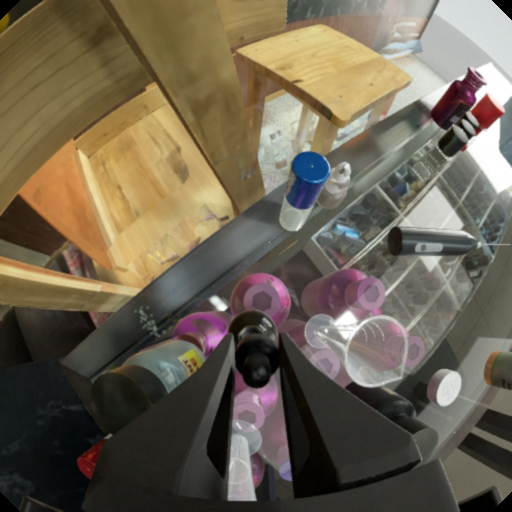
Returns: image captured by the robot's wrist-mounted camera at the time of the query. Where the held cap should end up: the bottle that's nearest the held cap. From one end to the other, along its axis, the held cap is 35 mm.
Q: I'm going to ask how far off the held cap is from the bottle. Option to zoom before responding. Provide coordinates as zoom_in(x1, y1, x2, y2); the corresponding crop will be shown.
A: zoom_in(200, 300, 300, 400)
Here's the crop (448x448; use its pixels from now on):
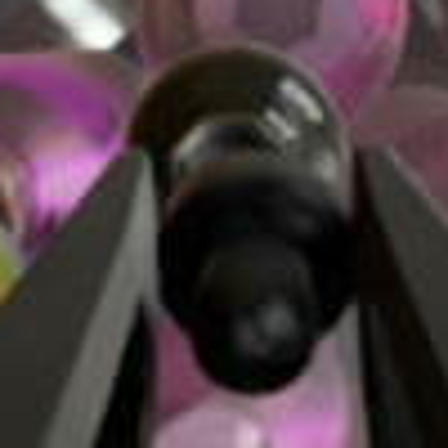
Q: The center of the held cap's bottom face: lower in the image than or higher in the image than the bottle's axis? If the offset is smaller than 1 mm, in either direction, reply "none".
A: lower
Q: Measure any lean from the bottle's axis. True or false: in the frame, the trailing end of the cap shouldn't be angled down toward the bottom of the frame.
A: True
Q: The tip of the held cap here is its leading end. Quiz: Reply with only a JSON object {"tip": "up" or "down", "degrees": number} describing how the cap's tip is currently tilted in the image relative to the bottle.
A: {"tip": "up", "degrees": 6.2}
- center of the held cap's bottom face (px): (255, 238)
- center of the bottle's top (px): (229, 180)
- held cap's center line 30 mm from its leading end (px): (253, 337)
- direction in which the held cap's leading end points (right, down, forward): [0.01, 0.10, 1.00]
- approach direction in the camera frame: [0.01, 0.21, 0.98]
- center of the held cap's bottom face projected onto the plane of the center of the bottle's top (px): (256, 211)
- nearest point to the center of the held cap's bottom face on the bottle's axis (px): (224, 204)
